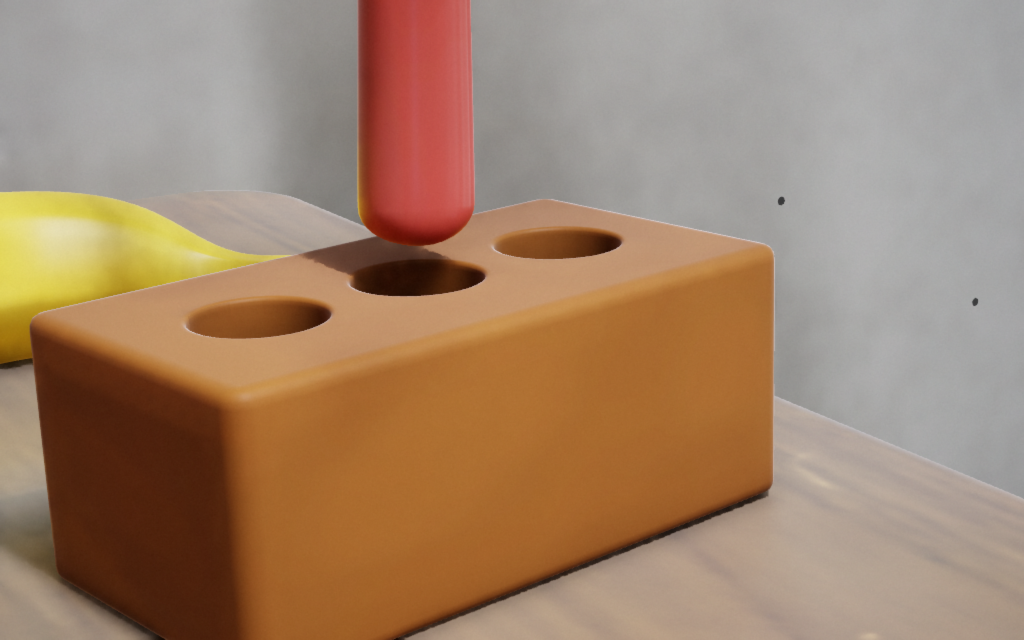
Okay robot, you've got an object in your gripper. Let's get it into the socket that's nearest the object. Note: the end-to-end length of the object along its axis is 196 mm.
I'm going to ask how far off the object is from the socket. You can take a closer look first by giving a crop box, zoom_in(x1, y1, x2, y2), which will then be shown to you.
zoom_in(180, 0, 600, 420)
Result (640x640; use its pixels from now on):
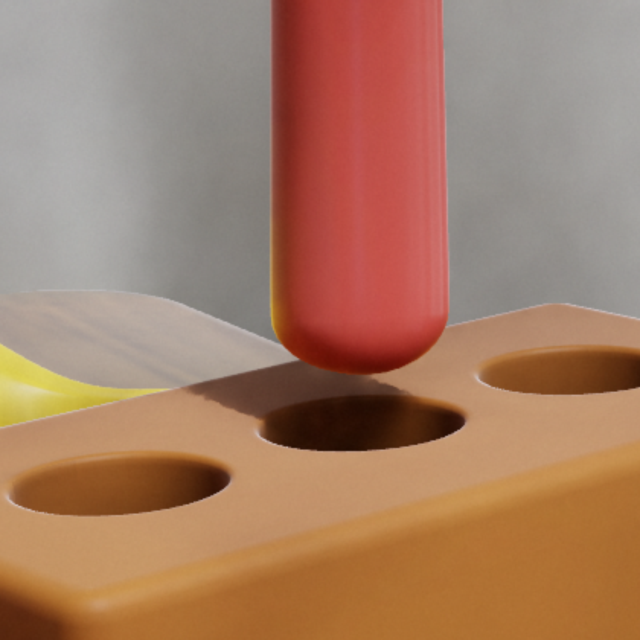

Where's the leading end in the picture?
(361, 372)

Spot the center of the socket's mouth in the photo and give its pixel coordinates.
(361, 423)

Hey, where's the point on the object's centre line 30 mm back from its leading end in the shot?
(347, 60)

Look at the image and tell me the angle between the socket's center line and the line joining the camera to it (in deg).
76°

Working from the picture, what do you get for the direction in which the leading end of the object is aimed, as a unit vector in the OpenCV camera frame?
[0.03, 0.99, 0.16]

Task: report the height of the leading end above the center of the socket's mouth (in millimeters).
4.3 mm

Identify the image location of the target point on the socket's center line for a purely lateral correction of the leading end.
(359, 380)

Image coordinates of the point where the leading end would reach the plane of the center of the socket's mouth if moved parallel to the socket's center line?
(363, 415)

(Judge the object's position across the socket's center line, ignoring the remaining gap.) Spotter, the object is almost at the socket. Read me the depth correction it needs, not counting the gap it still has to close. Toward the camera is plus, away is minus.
+3.1 mm

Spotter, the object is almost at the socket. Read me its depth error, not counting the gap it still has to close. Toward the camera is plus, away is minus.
-3.1 mm

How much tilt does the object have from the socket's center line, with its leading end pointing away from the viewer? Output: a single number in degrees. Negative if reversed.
-6

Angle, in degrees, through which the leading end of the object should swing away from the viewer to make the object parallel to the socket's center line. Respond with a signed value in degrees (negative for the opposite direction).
6

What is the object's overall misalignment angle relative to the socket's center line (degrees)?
6°
